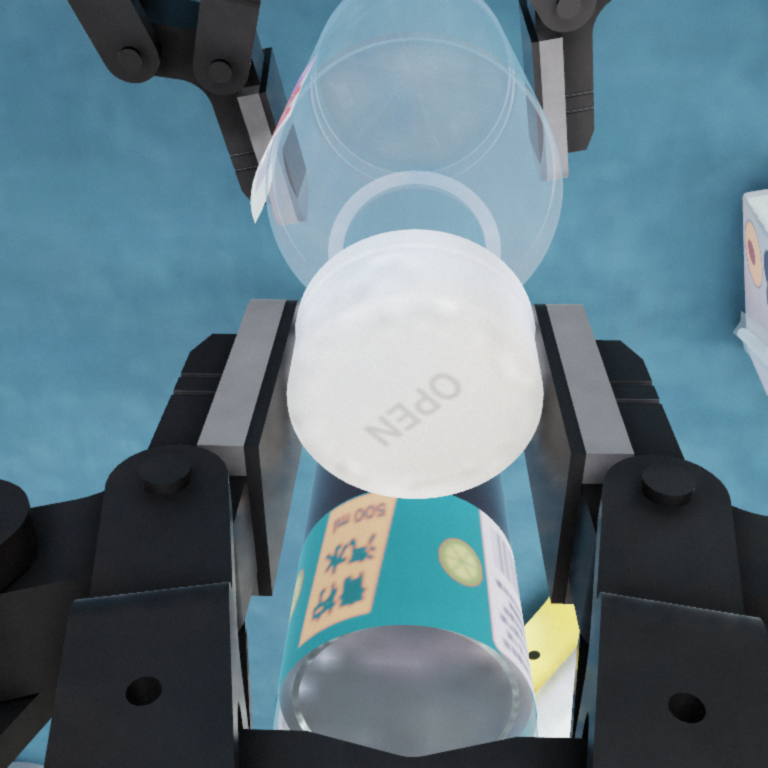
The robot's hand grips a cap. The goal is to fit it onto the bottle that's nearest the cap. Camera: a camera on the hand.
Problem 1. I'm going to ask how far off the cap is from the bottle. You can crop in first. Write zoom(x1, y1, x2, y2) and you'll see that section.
zoom(150, 70, 600, 520)
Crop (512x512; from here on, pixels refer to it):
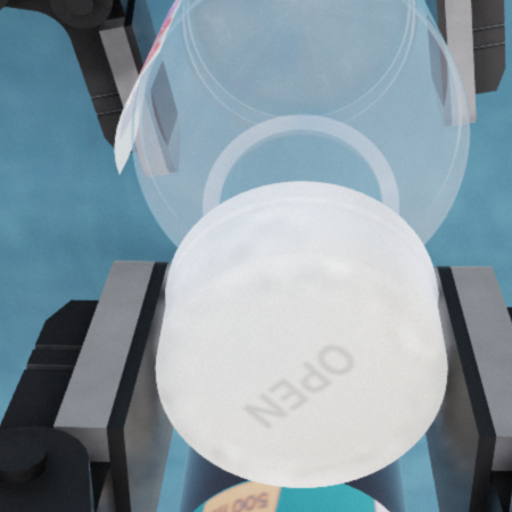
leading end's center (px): (301, 301)
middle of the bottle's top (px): (300, 213)
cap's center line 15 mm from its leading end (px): (301, 376)
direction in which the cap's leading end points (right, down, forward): [0.03, -0.60, 0.80]
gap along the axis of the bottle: 3.50 cm
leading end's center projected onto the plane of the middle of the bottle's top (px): (300, 196)
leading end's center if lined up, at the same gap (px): (300, 321)

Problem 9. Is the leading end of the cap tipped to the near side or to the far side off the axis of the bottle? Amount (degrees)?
near side, 7 degrees

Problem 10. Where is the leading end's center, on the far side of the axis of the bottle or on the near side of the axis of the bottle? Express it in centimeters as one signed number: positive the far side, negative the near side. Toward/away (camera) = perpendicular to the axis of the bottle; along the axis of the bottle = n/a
-0.28

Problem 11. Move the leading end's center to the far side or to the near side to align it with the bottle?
far side
